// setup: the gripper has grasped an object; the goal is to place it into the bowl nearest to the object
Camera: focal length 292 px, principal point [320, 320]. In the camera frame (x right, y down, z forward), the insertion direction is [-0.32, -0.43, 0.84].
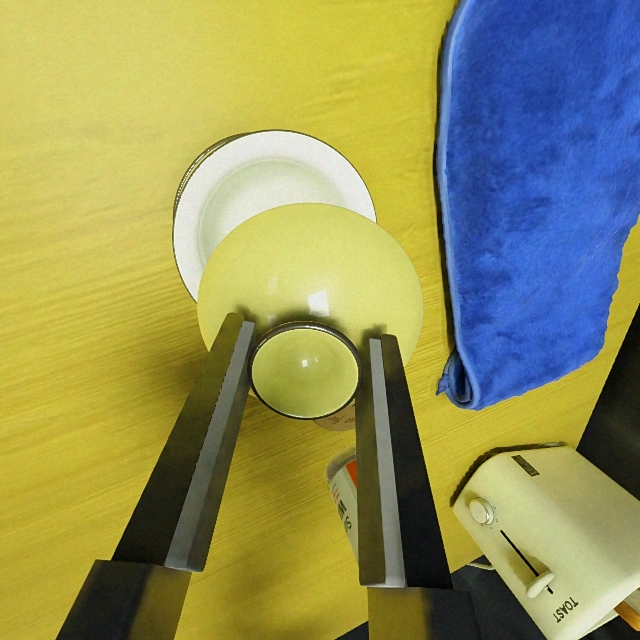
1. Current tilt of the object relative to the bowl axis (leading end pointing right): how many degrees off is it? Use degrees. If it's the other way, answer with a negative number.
+19.5
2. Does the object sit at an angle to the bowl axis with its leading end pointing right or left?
Right
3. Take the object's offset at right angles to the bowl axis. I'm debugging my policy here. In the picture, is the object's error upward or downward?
Downward
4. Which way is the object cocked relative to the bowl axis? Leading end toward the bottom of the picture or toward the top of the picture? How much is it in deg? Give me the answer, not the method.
Down, 3.0°
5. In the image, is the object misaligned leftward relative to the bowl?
Yes
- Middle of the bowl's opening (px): [286, 251]
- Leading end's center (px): [310, 321]
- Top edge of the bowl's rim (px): [280, 136]
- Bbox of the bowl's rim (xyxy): [178, 138, 373, 336]
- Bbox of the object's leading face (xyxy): [198, 203, 422, 408]
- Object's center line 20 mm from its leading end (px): [307, 351]
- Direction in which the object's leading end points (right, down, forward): [0.01, -0.41, 0.91]
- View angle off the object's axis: 24.7°
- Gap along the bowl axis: 42.4 mm
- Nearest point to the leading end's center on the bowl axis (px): [316, 282]
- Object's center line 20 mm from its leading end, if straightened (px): [331, 352]
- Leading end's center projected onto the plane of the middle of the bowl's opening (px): [283, 281]
